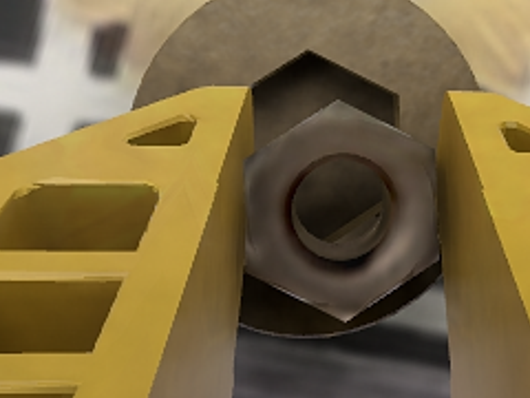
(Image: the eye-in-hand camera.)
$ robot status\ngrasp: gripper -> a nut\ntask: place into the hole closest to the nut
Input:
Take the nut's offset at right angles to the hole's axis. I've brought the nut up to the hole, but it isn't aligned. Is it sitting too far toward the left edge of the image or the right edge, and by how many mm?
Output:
The right edge, 3 mm

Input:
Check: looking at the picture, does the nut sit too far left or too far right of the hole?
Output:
Too far right

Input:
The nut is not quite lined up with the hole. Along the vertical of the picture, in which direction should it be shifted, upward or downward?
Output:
Upward

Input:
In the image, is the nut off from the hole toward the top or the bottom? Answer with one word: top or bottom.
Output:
bottom

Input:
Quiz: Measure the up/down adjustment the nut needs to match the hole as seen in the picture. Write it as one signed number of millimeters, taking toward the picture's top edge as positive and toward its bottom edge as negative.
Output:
+5 mm
